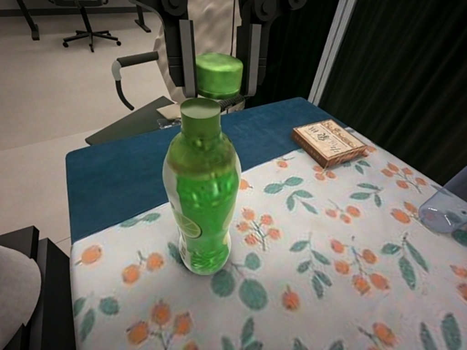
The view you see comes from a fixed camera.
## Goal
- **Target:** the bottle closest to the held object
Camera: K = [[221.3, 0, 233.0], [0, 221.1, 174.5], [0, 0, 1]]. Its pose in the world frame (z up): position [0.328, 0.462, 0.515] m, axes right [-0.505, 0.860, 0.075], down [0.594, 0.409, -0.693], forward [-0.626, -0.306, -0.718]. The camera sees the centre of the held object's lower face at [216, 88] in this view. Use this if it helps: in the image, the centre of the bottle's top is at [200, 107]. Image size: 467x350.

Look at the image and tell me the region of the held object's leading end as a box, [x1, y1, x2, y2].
[192, 78, 240, 100]
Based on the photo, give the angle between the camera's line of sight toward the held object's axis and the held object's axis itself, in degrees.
65.9
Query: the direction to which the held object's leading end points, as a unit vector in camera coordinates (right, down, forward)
[-0.11, 0.70, 0.71]
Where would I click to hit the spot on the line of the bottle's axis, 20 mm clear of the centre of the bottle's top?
[199, 74]
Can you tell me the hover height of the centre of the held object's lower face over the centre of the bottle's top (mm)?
7.5
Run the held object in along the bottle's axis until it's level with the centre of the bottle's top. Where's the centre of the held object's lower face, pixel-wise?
[216, 99]
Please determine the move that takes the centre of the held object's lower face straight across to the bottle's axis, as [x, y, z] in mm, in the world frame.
[14.3, -2.4, 0.0]
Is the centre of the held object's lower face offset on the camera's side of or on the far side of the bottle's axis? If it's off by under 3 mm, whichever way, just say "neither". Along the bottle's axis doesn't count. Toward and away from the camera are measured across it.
far side
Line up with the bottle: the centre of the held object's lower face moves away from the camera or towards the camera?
towards
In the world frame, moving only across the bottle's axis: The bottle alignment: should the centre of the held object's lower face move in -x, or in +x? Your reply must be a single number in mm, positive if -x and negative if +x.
-14.3
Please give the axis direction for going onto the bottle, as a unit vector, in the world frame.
[0.00, 0.00, -1.00]
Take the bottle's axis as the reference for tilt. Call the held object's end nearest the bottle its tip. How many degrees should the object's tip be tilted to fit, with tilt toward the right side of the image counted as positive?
2.0°
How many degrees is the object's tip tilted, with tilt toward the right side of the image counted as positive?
-2.0°
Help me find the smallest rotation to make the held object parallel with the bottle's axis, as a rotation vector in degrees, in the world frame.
[1, 2, 0]
